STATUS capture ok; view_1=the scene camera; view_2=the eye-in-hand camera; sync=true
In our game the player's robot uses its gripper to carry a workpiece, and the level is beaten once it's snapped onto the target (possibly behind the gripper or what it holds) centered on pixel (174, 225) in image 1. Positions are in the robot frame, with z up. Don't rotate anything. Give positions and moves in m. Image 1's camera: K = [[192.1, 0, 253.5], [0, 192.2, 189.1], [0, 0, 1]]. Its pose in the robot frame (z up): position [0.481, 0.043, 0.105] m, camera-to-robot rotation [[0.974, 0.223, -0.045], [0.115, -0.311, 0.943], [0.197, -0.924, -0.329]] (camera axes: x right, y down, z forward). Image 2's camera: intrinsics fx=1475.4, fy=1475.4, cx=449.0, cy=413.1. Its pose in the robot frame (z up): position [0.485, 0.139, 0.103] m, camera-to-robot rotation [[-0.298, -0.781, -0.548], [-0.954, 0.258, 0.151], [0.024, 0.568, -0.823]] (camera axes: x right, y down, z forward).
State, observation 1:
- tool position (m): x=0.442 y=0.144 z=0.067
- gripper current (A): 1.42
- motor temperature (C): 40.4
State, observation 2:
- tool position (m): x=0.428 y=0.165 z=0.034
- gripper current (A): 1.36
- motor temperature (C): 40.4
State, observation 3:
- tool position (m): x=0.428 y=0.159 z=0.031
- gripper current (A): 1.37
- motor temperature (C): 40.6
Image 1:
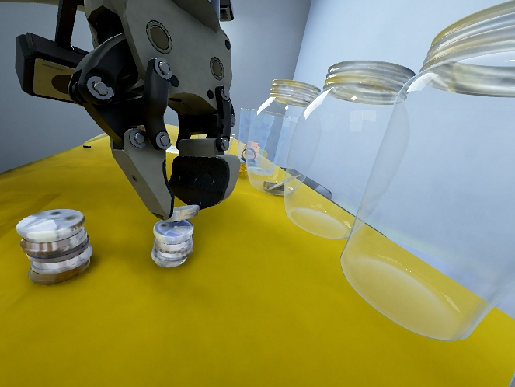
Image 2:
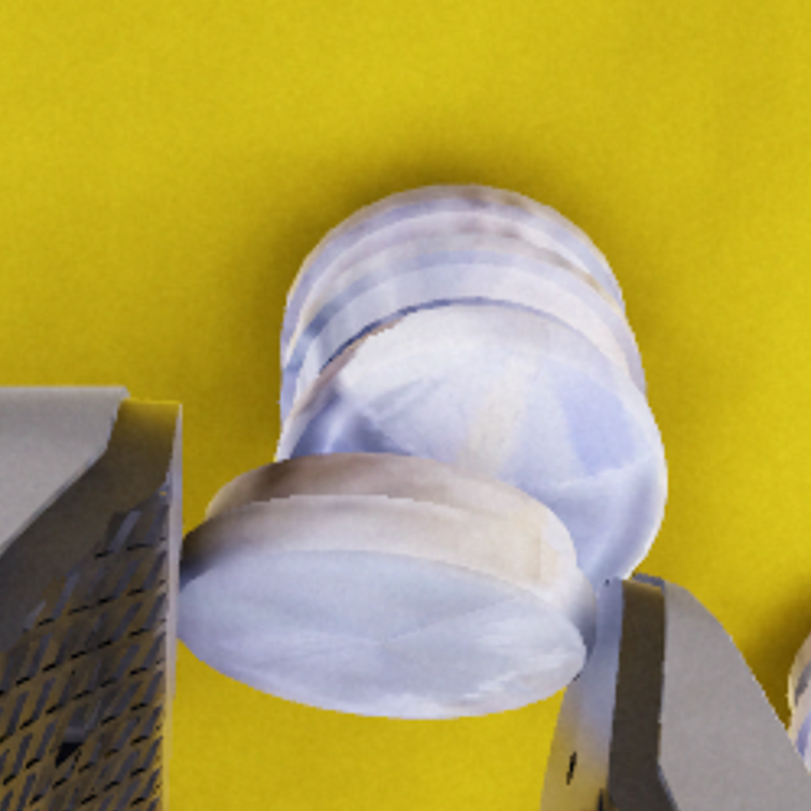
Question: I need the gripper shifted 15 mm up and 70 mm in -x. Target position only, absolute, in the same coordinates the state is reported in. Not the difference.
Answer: x=0.358 y=0.159 z=0.046
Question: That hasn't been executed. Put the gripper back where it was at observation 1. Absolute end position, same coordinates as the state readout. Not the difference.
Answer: x=0.442 y=0.144 z=0.067
